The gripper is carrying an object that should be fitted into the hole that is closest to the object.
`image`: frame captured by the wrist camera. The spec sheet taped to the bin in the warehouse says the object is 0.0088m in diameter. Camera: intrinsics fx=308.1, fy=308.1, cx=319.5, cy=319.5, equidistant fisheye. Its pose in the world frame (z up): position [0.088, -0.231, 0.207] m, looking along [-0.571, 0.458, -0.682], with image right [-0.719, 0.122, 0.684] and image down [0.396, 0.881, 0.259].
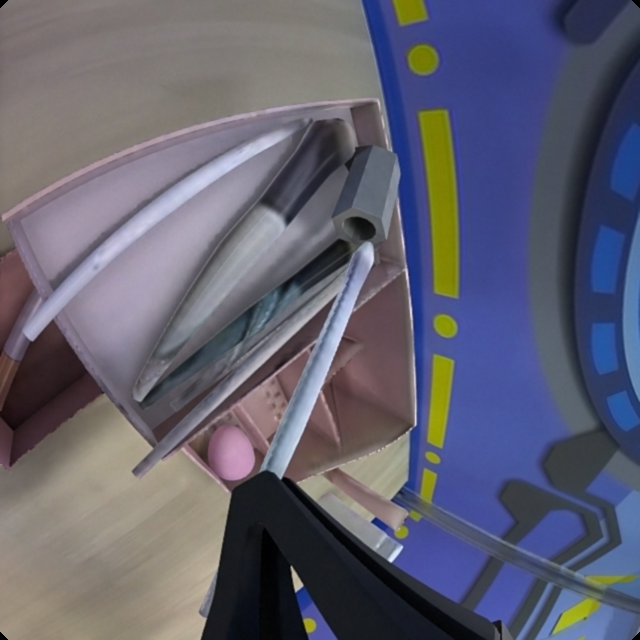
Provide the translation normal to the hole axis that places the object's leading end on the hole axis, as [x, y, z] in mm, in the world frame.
[4.5, -5.3, -1.8]

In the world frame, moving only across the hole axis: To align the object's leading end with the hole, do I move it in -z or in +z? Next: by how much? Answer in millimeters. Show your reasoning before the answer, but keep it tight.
Move right ≈ -5.6 mm, along [-0.54, 0.34, 0.77]
Move away from the camera ≈ -4.5 mm, along [-0.33, 0.76, -0.56]
z: -5.6 × 0.77 + -4.5 × -0.56 = -1.8 mm
=> -z, 1.8 mm

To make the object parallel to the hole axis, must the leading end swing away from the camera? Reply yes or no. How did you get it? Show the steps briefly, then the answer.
If it were straight, the object would be seen about 51° from end-on
It's seen about 47° from end-on
Its rear end leans 51 - 47 = 4° towards the camera, so its leading end points away from the camera
=> No

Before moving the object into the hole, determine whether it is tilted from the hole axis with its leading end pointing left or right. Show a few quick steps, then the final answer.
Leading end at [368, 244]
50 mm back along its center line: [324, 349]
If it were straight, that would be at [337, 357]
The difference has a component of 14.4 px left
At about 2.99 px/mm, that's 14.4 / 2.99 = 4.8 mm
Its rear end leans asin(4.8 / 50) = 6° that way, so its leading end points right
=> Right

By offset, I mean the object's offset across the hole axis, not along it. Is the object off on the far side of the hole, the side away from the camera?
Yes

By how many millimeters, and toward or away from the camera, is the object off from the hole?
4.5 mm away from the camera.

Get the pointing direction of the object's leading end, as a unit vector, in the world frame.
[-0.84, -0.47, -0.26]
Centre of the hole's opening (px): [359, 228]
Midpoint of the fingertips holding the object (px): [261, 482]
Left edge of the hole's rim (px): [342, 224]
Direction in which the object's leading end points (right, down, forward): [0.37, -0.82, 0.44]
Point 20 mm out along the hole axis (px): [347, 267]
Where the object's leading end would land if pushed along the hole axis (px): [370, 239]
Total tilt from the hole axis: 7°
